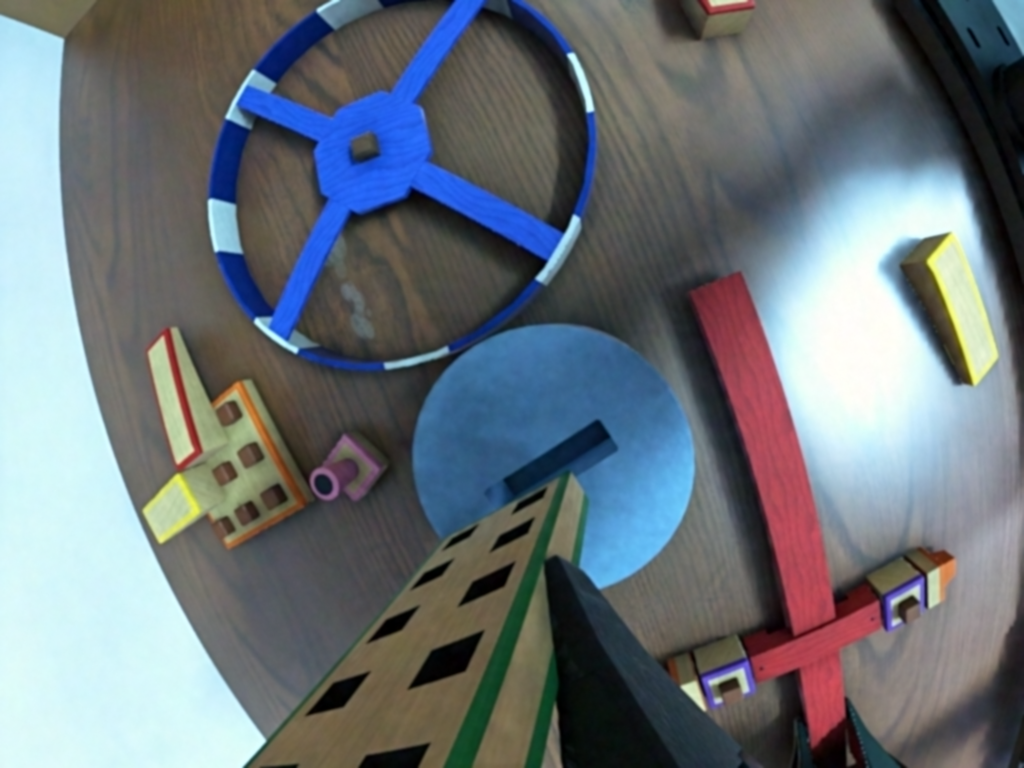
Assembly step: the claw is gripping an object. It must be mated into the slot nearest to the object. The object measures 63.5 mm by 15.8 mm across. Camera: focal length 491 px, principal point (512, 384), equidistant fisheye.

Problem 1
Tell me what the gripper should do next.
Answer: Roll the object 2° counterclockwise, as seen from its rear end. Move the object 7 mm right and 15 mm closer to the camera. Then guide it straight in.

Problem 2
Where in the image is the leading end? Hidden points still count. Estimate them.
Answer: (513, 521)

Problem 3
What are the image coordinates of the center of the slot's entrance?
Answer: (549, 471)

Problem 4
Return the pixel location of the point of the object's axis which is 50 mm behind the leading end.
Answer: (482, 578)

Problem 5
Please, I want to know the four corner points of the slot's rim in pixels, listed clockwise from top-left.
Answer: (482, 491), (598, 417), (619, 449), (503, 520)

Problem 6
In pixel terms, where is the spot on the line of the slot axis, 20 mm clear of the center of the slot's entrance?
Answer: (544, 486)

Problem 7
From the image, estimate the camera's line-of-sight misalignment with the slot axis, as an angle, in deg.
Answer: 19°

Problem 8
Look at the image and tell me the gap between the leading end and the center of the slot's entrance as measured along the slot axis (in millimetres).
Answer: 32 mm

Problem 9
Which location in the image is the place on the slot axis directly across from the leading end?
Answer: (541, 495)

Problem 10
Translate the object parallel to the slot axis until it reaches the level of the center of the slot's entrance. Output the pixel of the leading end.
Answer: (524, 494)

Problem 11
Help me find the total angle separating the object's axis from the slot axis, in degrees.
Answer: 2°
